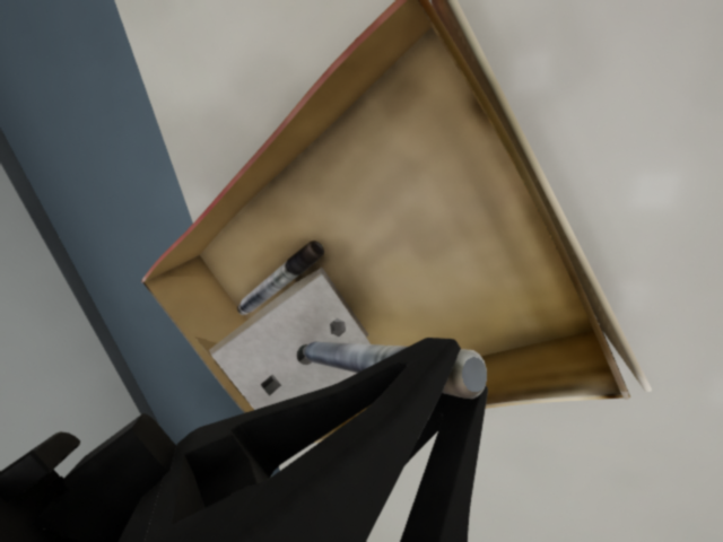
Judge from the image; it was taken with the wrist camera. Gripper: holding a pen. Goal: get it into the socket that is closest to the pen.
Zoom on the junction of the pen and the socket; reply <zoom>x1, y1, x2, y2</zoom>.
<zoom>230, 270, 350, 390</zoom>
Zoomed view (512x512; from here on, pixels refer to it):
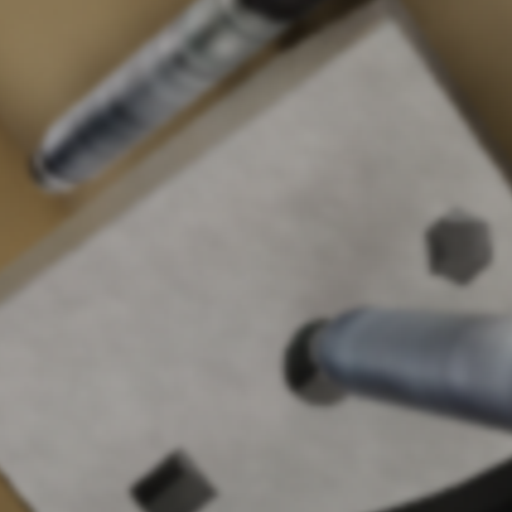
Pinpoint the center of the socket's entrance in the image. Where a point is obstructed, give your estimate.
(325, 362)
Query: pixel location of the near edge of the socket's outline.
(284, 351)
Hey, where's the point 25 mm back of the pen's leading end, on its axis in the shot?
(383, 354)
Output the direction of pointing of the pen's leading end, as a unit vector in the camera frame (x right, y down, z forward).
[-0.46, 0.17, 0.87]
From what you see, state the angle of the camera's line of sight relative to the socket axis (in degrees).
18.0
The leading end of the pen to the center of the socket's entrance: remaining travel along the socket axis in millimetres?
Hard to tell from this far: probably 0 to 19 mm. A closer look would help.
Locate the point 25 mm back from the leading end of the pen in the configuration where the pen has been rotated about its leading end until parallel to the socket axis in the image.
(382, 359)
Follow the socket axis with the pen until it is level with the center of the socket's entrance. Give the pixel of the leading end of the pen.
(314, 343)
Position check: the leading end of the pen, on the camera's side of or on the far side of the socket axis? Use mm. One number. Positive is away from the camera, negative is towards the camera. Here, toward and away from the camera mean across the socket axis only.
-2.6
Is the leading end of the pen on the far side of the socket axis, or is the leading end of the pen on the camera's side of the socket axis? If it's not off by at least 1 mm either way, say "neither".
camera's side
